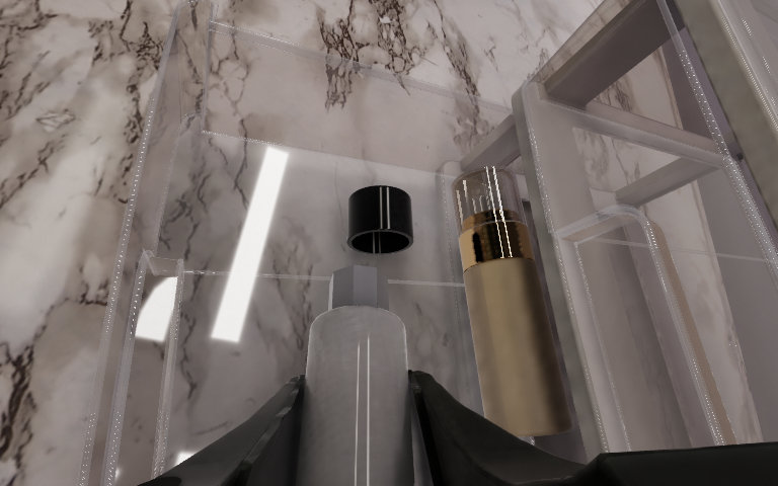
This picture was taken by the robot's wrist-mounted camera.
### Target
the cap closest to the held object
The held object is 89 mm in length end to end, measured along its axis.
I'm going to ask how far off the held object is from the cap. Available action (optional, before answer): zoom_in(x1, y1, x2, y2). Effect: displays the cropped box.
zoom_in(160, 66, 580, 486)
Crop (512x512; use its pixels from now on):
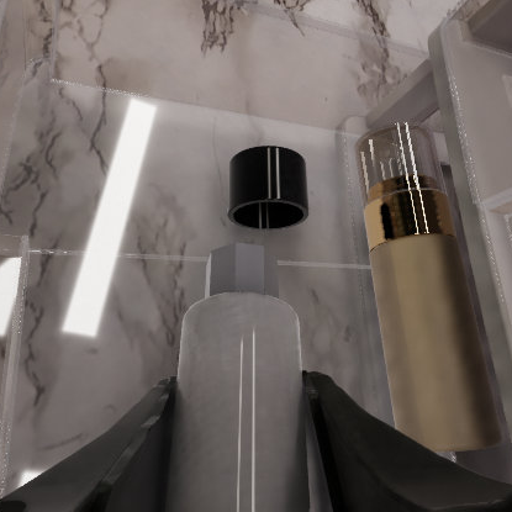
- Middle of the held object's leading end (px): x=241, y=261
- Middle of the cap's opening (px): x=268, y=216
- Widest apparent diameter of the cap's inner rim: 71 px
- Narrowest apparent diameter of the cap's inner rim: 27 px
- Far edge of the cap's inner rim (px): x=267, y=228
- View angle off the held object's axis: 58°
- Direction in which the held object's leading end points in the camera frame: [-0.03, -0.80, 0.60]
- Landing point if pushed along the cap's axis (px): x=241, y=211
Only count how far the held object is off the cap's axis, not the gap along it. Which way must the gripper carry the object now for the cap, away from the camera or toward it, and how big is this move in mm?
Away from the camera, 4.4 mm.
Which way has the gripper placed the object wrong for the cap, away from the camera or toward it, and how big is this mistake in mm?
Toward the camera, 4.4 mm.
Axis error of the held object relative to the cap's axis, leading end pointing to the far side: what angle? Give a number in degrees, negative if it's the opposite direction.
15
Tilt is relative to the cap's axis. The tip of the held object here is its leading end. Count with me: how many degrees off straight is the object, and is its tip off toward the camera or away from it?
15 degrees, away from the camera.
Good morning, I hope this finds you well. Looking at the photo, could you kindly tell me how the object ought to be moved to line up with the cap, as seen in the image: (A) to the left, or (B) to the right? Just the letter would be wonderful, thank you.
B
